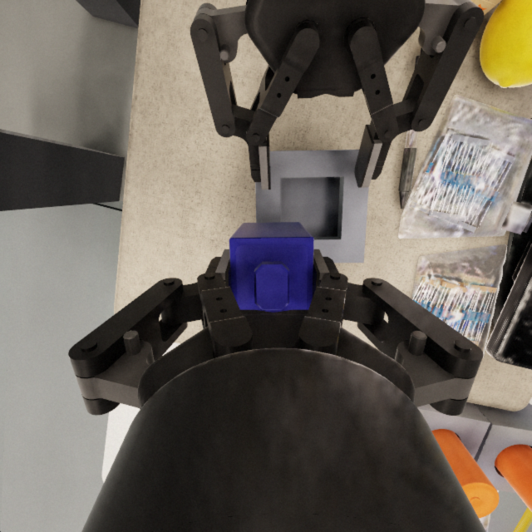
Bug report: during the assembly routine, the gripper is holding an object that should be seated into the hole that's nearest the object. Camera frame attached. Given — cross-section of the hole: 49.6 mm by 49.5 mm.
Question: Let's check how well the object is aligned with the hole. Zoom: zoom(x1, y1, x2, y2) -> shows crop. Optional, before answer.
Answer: zoom(150, 160, 380, 390)
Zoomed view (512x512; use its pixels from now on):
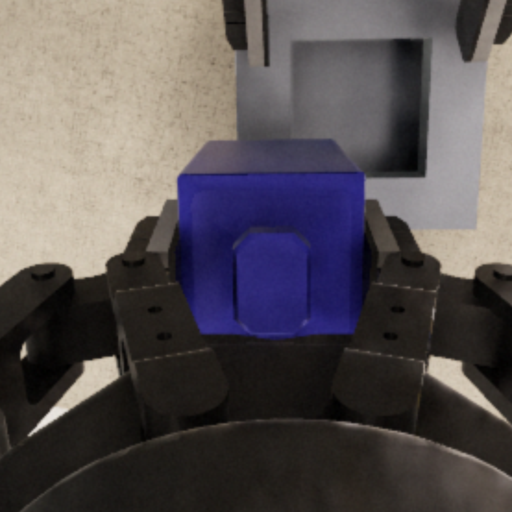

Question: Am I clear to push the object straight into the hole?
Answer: No. Move the object 31.5 mm right and 31.2 mm up in the image. Then slide it straight in.

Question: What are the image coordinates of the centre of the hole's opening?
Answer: (359, 110)

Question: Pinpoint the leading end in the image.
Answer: (270, 202)

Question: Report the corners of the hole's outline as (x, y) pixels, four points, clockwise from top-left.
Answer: (290, 39), (432, 36), (426, 178), (290, 179)

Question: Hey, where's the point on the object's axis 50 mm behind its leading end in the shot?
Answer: (271, 236)

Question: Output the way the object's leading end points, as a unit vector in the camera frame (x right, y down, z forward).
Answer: [0.01, -0.24, 0.97]

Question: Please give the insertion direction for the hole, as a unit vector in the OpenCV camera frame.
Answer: [0.03, -0.25, 0.97]

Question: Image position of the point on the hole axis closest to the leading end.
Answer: (364, 112)

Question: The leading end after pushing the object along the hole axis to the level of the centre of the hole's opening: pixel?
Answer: (271, 195)

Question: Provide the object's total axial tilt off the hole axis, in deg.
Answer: 1°
